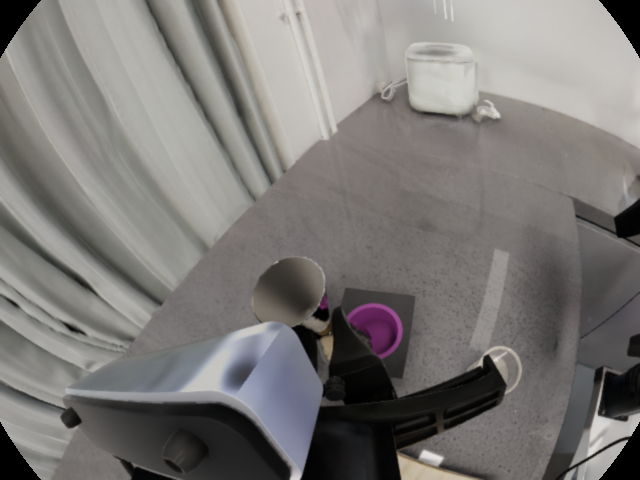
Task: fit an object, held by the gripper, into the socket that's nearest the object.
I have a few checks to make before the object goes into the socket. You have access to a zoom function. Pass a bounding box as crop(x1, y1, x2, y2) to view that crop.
crop(240, 240, 470, 470)
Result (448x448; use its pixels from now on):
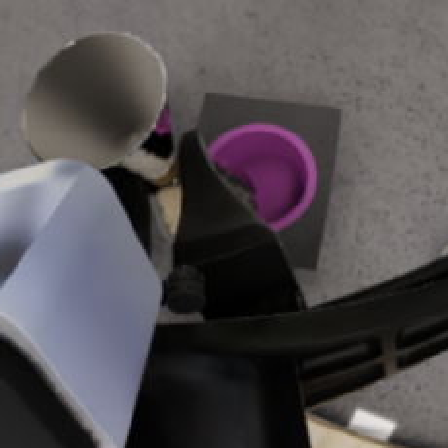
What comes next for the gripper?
Swing the object's upper end 7 deg right, pivoting on its leading end. Move the object 2.7 cm right and 1.5 cm farther from the camera. Then guide it straight in.
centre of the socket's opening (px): (256, 177)
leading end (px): (205, 206)
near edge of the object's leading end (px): (219, 254)
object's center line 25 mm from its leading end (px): (189, 192)
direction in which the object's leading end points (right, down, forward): [0.35, 0.59, 0.73]
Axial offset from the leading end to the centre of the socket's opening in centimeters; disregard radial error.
Can't tell exactly at this size: probably 0.2 to 2.8 cm. A closer look would settle it.
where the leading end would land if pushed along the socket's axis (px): (213, 220)
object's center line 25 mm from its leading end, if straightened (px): (197, 189)
